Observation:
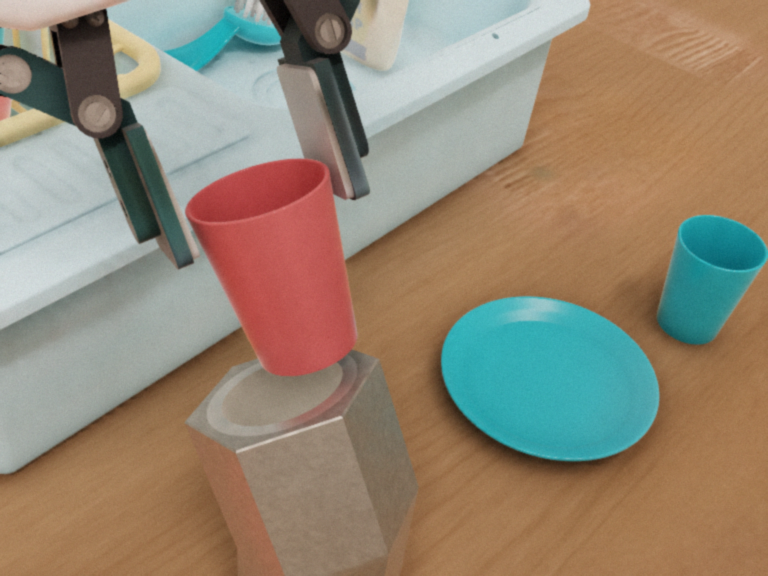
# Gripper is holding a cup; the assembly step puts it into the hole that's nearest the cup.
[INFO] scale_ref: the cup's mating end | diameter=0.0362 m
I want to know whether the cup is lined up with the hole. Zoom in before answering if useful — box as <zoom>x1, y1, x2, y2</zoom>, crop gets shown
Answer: <zoom>100, 70, 540, 510</zoom>
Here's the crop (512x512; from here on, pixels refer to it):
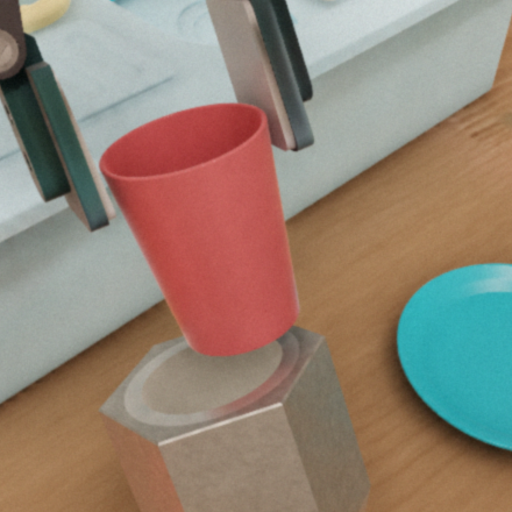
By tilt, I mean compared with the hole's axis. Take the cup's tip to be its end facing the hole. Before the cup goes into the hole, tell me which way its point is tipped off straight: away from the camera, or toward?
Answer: Away
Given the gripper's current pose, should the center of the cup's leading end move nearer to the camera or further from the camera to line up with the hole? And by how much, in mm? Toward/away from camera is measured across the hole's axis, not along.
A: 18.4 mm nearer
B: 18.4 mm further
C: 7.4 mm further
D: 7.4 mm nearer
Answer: D
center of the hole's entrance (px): [211, 371]
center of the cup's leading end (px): [242, 321]
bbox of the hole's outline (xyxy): [141, 332, 281, 414]
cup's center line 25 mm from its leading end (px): [216, 240]
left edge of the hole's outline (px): [141, 396]
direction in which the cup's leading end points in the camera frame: [0.23, 0.85, 0.47]
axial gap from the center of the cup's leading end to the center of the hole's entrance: 6.8 mm
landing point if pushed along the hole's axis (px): [250, 343]
